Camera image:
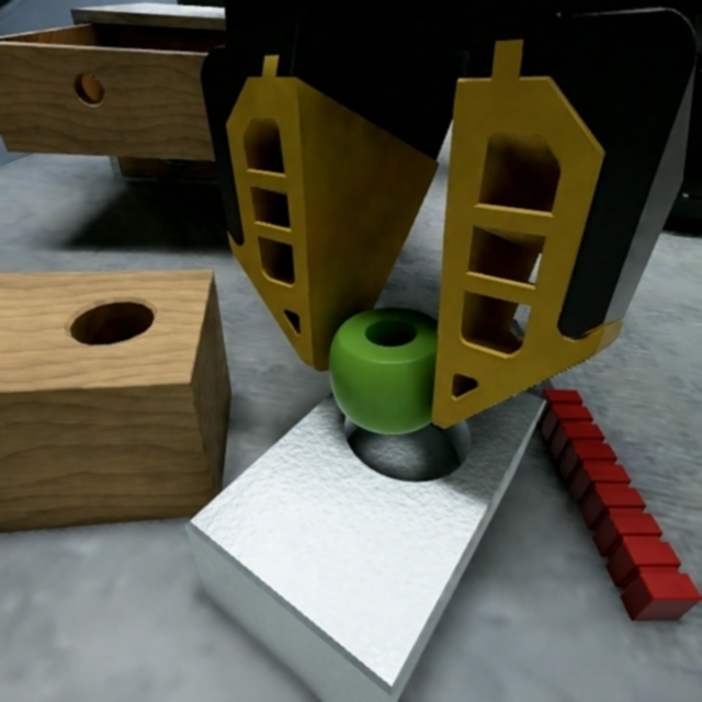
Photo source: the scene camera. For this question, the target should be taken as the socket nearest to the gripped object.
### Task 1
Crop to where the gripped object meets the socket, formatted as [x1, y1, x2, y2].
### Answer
[260, 260, 580, 580]
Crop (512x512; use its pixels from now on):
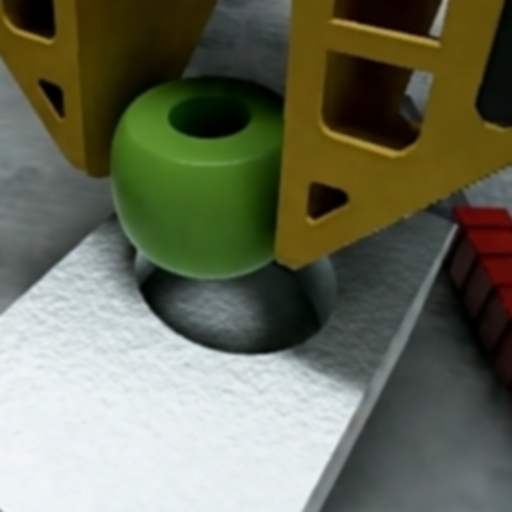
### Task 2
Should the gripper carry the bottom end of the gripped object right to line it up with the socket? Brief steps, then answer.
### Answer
Leading end at (210, 225), socket at (235, 270)
Gap along the axis ≈ 6.9 mm
Pushed straight in, it lands at (205, 256)
Its miss has a component of 31.8 px left
Scale that way ≈ 6.41 px/mm
Offset = 31.8 / 6.41 = 5.0 mm
Answer: yes
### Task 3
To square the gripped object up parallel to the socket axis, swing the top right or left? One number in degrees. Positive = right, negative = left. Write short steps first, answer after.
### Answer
Leading end at (210, 225)
10 mm back along its center line: (209, 172)
If it were straight, that would be at (217, 175)
The difference has a component of 8.4 px left
At about 6.94 px/mm, that's 8.4 / 6.94 = 1.2 mm
Its top leans asin(1.2 / 10) = 7° that way, so its leading end points right
Answer: 7
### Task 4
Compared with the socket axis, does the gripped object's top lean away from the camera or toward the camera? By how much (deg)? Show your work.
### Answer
If it were straight, the gripped object would be seen about 46° from end-on
It's seen about 50° from end-on
Its top leans 50 - 46 = 4° away from the camera, so its leading end points toward the camera
Answer: away, 4°
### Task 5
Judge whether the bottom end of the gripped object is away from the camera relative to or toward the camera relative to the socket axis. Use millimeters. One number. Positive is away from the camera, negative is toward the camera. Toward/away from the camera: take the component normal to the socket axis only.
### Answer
1.7
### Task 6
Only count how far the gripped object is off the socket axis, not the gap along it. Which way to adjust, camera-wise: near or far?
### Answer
Near.
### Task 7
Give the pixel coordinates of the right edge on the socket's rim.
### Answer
(337, 289)
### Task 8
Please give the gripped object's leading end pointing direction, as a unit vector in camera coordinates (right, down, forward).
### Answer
[0.06, 0.83, 0.56]
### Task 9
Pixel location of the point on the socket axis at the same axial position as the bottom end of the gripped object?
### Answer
(241, 239)
